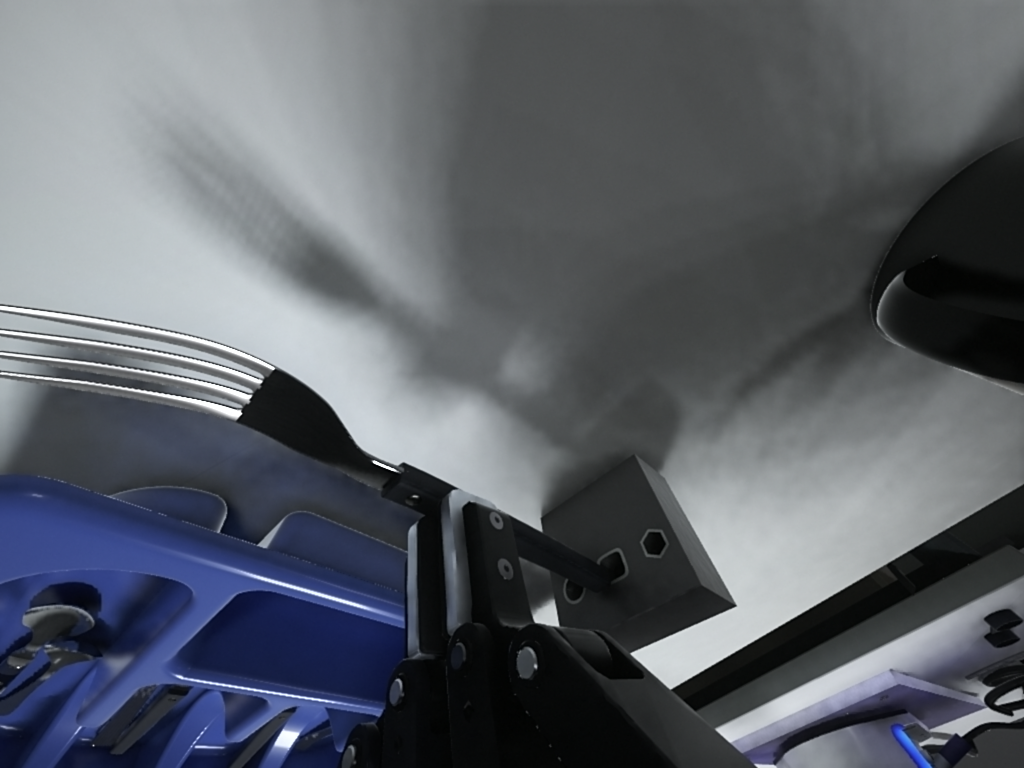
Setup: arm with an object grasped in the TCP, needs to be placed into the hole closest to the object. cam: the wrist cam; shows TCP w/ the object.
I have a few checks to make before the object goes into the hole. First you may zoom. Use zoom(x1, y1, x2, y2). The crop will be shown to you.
zoom(550, 540, 650, 640)
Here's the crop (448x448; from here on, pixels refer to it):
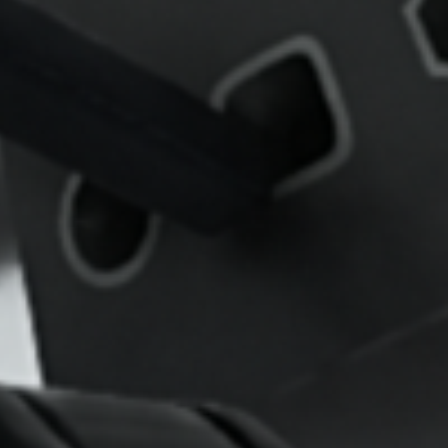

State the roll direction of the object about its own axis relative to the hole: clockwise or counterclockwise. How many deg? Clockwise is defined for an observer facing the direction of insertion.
1° clockwise

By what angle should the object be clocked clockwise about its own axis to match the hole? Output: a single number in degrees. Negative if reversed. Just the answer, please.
-1

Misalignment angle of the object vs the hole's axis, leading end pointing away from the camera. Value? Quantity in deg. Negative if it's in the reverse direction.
1

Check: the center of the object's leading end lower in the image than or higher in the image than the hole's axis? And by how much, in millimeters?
7.4 mm lower

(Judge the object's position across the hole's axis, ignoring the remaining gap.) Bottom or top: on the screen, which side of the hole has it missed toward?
bottom

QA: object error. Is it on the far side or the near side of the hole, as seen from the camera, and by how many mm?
Far side, 2.2 mm

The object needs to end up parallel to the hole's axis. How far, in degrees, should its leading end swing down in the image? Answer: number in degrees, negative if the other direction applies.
0

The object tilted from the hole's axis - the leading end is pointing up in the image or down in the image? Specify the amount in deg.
0°
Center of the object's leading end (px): [230, 182]
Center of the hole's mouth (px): [278, 119]
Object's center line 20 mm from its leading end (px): [106, 123]
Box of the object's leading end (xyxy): [180, 118, 283, 246]
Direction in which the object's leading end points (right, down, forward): [0.71, 0.54, 0.46]
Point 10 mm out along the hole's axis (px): [218, 87]
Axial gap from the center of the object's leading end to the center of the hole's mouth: 1.1 mm
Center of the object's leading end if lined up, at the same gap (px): [272, 115]
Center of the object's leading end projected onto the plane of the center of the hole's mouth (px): [237, 185]
